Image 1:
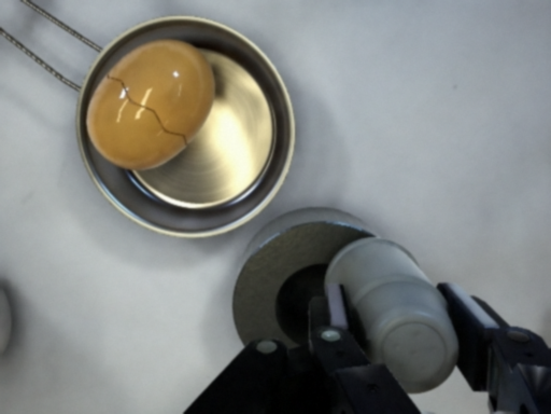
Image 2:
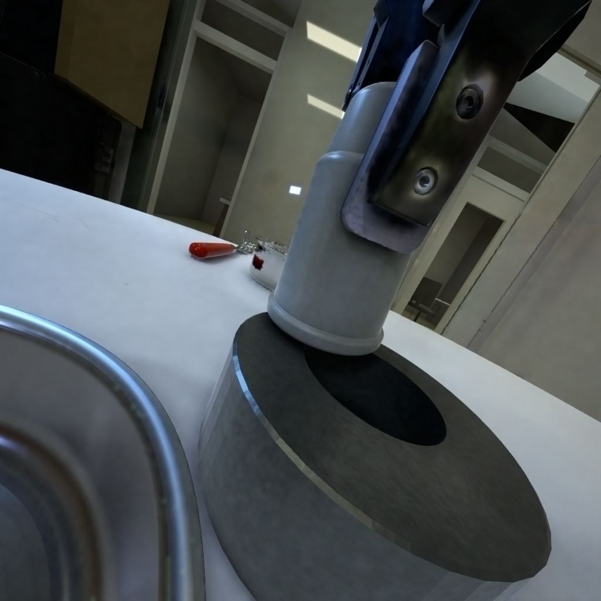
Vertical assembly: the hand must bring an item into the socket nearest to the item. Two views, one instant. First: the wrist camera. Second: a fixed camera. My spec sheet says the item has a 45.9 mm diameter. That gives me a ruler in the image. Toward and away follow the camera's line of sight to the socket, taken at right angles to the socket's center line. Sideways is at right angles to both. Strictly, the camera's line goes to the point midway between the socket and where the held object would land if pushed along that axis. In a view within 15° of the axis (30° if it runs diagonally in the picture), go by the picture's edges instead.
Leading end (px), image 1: x=372, y=284
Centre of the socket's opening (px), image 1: x=321, y=307
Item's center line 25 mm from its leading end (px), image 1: x=382, y=301
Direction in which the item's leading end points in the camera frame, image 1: [0.06, -0.11, 0.99]
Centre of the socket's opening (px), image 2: x=370, y=378
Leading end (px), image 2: x=322, y=321
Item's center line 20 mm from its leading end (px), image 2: x=339, y=274
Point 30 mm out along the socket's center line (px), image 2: x=420, y=295
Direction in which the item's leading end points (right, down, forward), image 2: [-0.28, 0.89, 0.35]
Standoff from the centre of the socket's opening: 4.7 mm
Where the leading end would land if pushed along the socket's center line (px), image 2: x=317, y=331
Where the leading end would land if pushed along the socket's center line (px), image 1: x=370, y=280
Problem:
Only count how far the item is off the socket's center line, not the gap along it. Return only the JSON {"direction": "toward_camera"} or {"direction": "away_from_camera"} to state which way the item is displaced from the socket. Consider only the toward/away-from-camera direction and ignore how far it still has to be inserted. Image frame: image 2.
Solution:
{"direction": "away_from_camera"}
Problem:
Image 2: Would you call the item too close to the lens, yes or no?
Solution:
No
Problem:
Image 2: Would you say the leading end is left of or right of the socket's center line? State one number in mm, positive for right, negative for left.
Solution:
-23.8
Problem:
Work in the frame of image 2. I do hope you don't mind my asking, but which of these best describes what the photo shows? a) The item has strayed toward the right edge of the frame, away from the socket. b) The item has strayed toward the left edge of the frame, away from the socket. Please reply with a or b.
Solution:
b
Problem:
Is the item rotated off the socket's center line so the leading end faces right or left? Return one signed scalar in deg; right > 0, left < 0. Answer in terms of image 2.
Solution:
5
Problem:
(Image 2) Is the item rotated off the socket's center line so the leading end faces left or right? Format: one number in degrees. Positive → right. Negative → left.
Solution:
5
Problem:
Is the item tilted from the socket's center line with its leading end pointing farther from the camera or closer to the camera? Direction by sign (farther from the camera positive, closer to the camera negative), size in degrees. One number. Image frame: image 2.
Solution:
7
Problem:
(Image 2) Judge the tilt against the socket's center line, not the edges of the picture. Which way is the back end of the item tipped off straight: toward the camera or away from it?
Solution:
The back end is tipped toward the camera.
